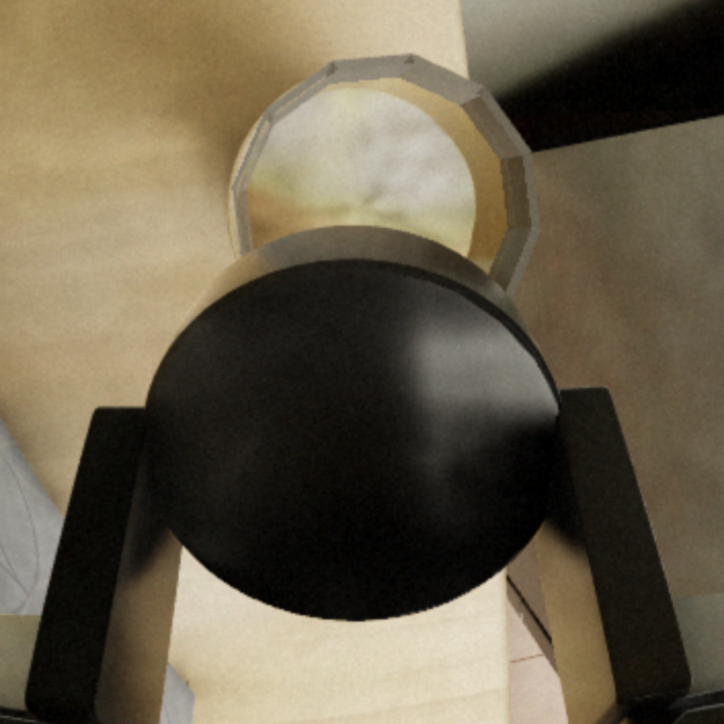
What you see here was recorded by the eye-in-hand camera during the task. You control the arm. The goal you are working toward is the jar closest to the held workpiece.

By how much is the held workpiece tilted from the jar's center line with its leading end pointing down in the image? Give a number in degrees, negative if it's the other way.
-12
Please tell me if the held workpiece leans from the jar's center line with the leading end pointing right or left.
Right
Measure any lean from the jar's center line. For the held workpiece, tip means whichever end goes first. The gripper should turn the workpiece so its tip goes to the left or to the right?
So the tip goes to the left.
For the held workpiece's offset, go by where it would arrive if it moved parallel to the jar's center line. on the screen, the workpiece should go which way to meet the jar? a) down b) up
b
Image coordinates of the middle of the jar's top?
(391, 208)
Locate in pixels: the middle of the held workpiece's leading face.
(354, 410)
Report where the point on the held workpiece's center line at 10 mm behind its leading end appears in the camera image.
(353, 450)
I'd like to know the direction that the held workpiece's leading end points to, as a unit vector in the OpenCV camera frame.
[-0.04, -0.25, 0.97]
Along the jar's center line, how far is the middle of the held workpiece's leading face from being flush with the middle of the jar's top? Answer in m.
Hard to tell when looking along the axis: probably 0.002 to 0.013 m. A look from the side would help.
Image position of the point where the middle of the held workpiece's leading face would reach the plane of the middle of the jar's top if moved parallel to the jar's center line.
(348, 397)
